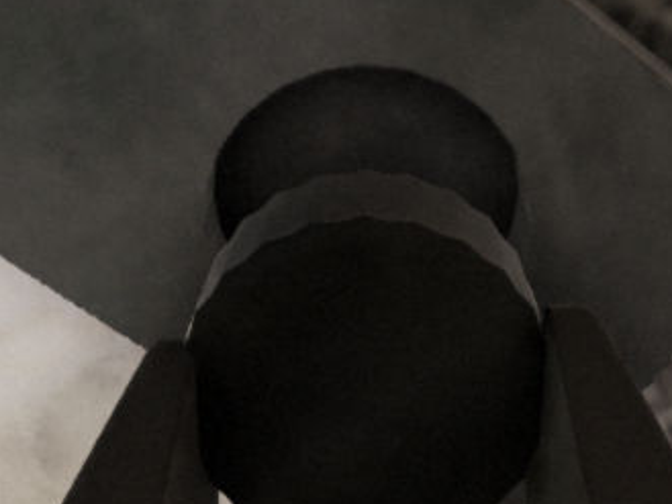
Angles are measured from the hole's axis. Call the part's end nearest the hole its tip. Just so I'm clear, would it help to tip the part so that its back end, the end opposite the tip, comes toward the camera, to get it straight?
No

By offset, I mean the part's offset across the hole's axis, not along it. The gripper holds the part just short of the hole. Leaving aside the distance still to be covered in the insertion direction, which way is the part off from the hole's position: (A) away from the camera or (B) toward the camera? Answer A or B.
A

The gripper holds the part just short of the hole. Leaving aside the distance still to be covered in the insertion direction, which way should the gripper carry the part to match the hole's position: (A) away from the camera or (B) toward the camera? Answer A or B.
B
